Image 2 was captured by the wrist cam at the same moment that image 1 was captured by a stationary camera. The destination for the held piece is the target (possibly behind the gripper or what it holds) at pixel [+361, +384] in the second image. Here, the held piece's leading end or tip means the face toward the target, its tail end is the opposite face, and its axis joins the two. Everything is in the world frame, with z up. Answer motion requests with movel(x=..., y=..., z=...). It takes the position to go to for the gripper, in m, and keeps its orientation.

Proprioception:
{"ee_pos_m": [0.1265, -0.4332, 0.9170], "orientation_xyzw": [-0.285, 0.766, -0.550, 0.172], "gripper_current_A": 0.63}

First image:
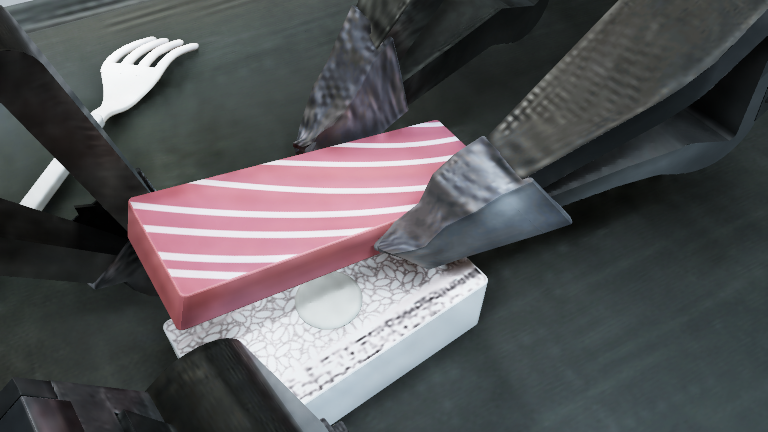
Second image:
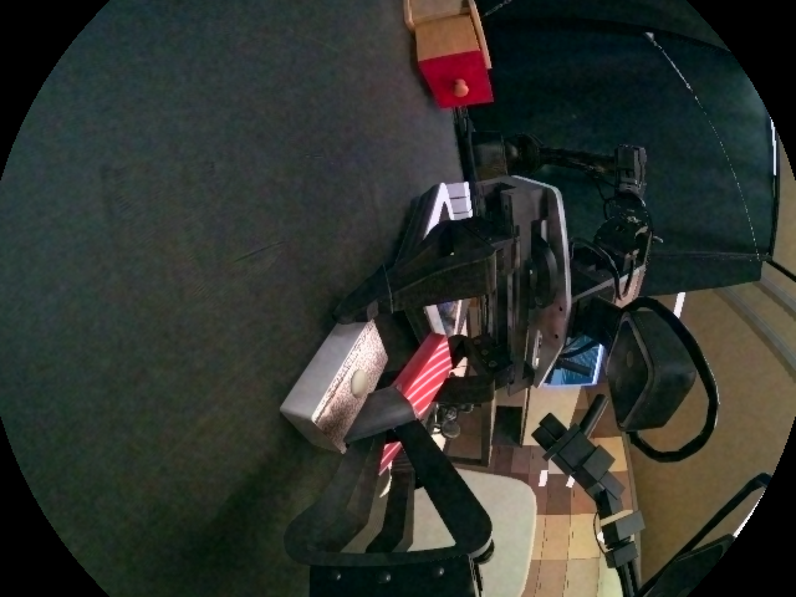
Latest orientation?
[-0.285, 0.766, -0.550, 0.172]
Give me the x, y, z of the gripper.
[0.1265, -0.4332, 0.9170]
